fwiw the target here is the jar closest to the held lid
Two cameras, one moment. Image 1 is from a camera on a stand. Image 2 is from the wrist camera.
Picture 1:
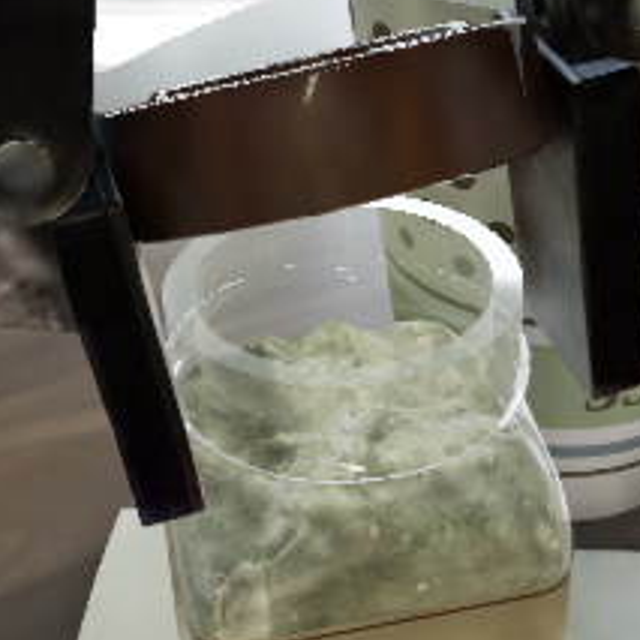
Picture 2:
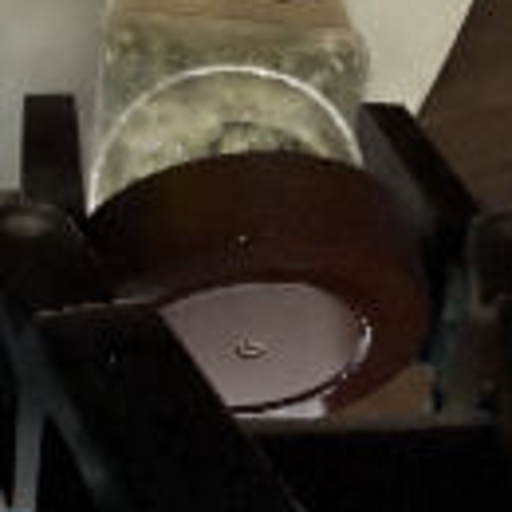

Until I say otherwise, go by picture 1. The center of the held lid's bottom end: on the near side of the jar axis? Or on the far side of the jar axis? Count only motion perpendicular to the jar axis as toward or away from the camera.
Near side

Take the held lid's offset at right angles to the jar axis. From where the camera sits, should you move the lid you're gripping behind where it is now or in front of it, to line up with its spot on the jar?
Behind

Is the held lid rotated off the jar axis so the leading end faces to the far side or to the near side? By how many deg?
22 degrees to the near side

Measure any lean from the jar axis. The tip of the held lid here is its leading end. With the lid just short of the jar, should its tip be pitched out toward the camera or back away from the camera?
Back away from the camera

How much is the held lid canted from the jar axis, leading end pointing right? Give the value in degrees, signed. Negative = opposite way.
11

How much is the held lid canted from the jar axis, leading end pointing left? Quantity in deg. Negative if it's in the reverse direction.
-11
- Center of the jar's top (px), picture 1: [342, 279]
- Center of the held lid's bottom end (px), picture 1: [337, 184]
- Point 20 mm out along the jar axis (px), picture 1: [336, 107]
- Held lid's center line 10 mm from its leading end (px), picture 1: [314, 87]
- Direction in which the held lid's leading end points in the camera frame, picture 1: [0.23, 0.97, 0.12]
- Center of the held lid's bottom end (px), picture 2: [240, 266]
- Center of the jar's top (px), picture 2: [232, 230]
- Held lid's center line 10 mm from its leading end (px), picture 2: [248, 333]
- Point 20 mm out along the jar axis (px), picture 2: [239, 307]
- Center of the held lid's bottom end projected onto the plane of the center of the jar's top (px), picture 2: [236, 223]
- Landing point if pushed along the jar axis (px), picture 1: [340, 285]

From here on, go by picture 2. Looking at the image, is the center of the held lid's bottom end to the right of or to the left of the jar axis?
Right

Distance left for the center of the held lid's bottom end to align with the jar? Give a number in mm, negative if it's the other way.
0.6
